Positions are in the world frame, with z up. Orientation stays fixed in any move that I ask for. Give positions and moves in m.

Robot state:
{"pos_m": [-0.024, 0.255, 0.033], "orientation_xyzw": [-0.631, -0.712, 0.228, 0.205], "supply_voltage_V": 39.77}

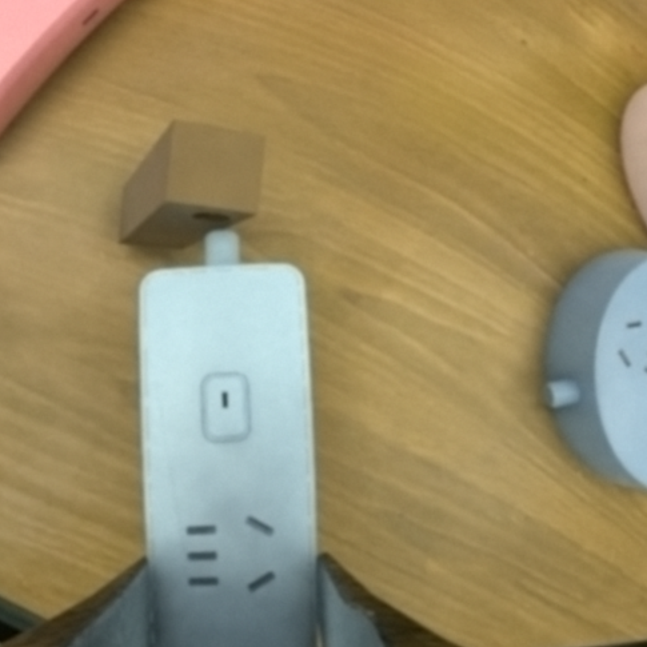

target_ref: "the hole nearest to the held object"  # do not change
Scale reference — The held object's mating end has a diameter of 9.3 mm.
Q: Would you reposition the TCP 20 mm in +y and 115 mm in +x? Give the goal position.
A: [0.091, 0.275, 0.033]
